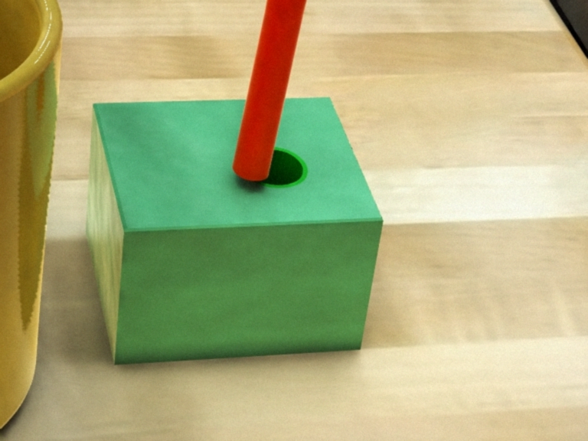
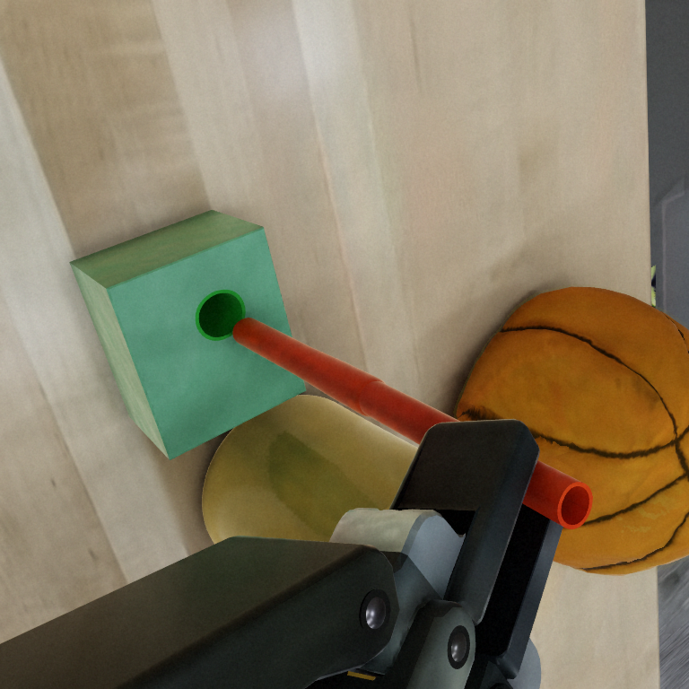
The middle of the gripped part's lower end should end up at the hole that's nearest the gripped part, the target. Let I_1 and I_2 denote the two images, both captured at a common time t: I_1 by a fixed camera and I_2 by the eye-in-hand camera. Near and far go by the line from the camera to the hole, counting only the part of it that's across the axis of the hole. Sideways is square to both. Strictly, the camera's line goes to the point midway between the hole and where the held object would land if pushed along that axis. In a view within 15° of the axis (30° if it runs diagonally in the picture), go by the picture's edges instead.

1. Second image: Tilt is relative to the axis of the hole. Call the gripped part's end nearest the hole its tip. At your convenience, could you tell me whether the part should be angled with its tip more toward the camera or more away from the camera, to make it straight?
Toward
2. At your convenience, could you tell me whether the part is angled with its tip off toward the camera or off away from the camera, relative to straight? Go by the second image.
Away
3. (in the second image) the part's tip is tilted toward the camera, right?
no
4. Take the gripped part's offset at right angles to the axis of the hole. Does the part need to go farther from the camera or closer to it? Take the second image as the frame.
Closer to the camera, by 9.6 mm.
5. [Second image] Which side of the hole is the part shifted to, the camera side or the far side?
The far side, 9.6 mm.
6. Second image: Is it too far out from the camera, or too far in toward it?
Too far out from the camera, 9.6 mm.
